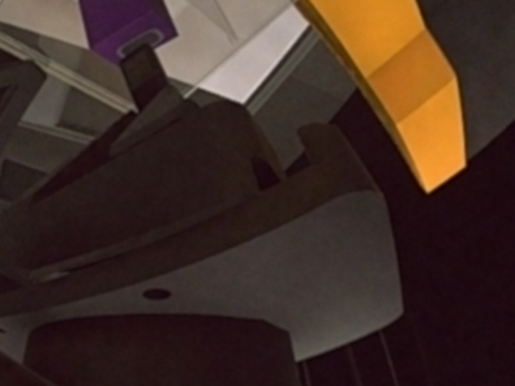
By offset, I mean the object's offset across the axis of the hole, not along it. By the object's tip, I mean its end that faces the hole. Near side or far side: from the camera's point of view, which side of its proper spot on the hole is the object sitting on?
Near side

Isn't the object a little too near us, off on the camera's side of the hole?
Yes

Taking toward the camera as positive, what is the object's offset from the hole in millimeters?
2.2 mm

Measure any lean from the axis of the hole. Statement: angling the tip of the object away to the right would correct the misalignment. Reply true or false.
true

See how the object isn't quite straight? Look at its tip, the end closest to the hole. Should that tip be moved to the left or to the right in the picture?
Right

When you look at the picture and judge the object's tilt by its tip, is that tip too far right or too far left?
The tip is too far left.

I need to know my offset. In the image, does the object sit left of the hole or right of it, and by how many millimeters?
Left of it, 3.8 mm

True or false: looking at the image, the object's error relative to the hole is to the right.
False
